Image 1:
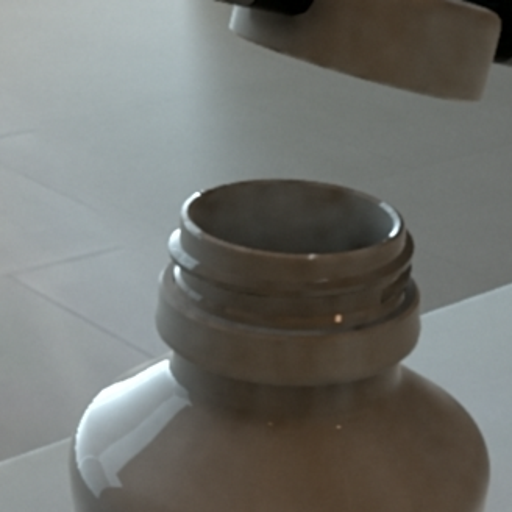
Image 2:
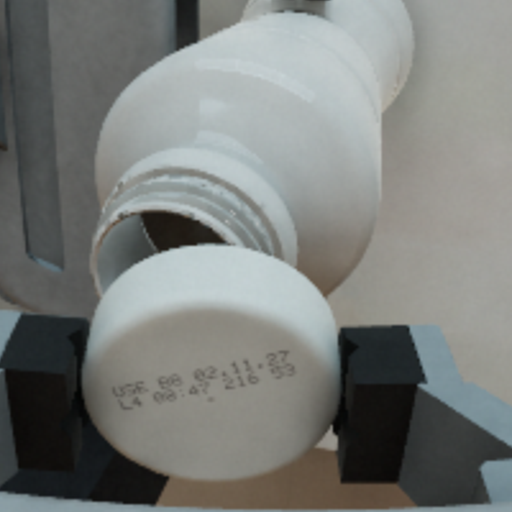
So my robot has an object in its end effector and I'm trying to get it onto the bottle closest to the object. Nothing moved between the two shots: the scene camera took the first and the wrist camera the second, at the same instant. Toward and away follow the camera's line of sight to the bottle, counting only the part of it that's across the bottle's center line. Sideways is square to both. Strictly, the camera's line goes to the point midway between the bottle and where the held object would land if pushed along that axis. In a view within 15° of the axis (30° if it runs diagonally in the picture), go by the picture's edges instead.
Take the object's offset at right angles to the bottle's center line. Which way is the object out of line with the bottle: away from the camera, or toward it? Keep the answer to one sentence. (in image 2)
It is out of line toward the camera.
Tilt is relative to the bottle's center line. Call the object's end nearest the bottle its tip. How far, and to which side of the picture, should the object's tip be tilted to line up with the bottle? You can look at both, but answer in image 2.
14° to the right
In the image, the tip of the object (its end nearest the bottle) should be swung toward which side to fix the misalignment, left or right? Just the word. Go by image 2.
right
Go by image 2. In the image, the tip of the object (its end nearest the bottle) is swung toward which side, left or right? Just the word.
left
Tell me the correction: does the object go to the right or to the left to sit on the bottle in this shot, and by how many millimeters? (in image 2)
To the left, 11.7 millimeters
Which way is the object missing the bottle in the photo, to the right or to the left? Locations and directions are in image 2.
It's missing it to the right.
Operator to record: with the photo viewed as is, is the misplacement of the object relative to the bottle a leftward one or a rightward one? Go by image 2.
Rightward
